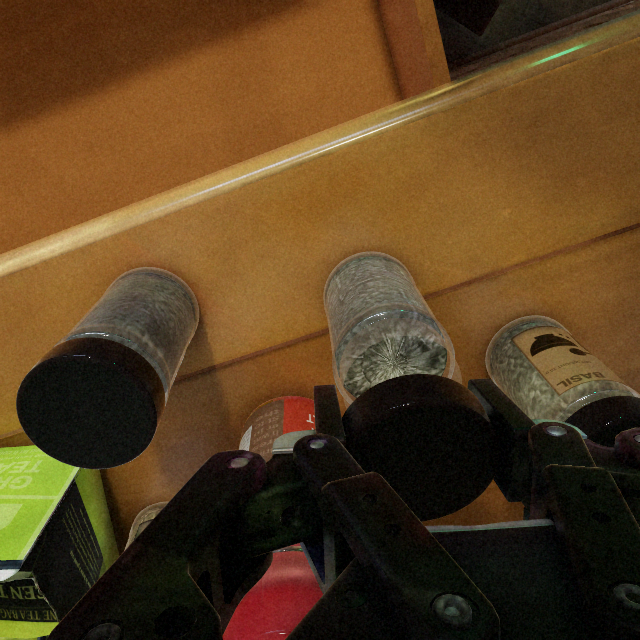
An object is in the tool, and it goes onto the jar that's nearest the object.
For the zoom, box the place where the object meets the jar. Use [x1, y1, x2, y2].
[260, 280, 580, 600]
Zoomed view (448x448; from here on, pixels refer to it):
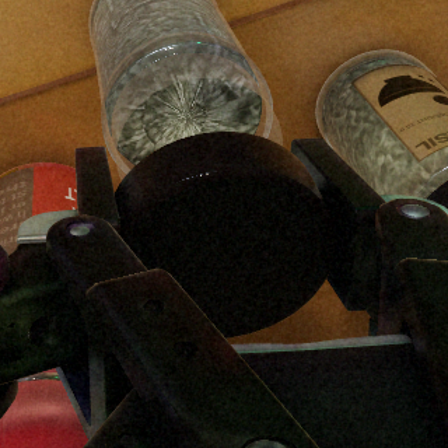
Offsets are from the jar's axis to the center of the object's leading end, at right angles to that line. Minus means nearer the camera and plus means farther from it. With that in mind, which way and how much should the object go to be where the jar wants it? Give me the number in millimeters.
-2.5 mm
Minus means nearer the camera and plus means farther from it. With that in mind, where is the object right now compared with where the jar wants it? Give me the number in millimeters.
+2.5 mm
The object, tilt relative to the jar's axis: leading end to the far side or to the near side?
near side
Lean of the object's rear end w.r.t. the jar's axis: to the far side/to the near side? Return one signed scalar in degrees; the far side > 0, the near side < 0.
3.8
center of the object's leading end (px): (212, 218)
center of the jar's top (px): (188, 123)
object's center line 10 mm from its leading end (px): (222, 251)
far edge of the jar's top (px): (212, 190)
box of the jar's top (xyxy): [104, 45, 273, 194]
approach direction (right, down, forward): [-0.05, -0.41, 0.91]
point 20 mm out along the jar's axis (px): (204, 166)
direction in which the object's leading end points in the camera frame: [-0.05, -0.47, 0.88]
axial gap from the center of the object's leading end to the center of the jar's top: 0.0356 m
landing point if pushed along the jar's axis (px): (183, 134)
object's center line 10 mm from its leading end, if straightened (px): (222, 249)
